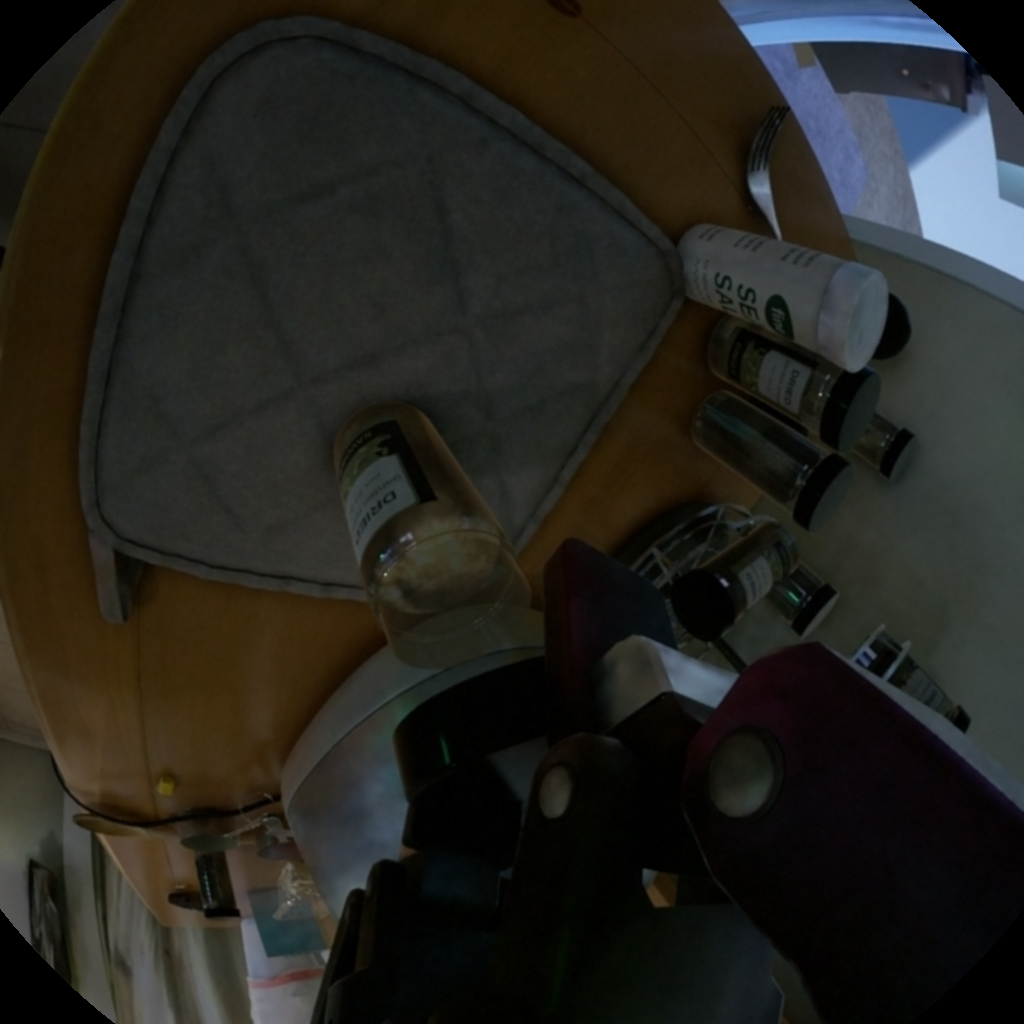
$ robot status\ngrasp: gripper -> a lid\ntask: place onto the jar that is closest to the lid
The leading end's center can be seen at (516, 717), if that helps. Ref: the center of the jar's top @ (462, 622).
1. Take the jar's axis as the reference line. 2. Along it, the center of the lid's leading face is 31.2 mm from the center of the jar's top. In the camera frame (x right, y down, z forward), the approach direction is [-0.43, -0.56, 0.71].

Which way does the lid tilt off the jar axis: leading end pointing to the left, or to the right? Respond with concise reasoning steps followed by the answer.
Leading end at (516, 717)
10 mm back along its center line: (535, 769)
If it were straight, that would be at (543, 765)
The difference has a component of 8.7 px to the left
At about 6.08 px/mm, that's 8.7 / 6.08 = 1.4 mm
Its rear end leans asin(1.4 / 10) = 8° that way, so its leading end points to the right
Answer: right
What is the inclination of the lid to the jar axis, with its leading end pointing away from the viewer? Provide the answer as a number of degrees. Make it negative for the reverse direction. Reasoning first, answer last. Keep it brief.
Leading end at (516, 717)
10 mm back along its center line: (535, 769)
If it were straight, that would be at (543, 765)
The difference has a component of 0.6 px away from the viewer
At about 1.54 px/mm, that's 0.6 / 1.54 = 0.4 mm
Its rear end leans asin(0.4 / 10) = 2° that way, so its leading end points toward the viewer
Answer: -2
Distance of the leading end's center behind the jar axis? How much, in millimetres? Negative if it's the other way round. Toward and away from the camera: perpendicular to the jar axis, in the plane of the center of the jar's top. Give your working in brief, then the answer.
Leading end at (516, 717), jar at (462, 622)
Gap along the axis ≈ 31.2 mm
Pushed straight on, it lands at (453, 595)
Its miss has a component of 28.4 px toward the viewer
Scale that way ≈ 2.75 px/mm
Offset = 28.4 / 2.75 = 10.3 mm
Answer: -10.3
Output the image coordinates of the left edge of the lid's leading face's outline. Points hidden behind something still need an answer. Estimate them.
(401, 753)
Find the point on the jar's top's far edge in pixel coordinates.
(481, 658)
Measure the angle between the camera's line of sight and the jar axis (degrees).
54 deg
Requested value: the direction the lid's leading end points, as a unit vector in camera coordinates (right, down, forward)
[-0.30, -0.65, 0.70]
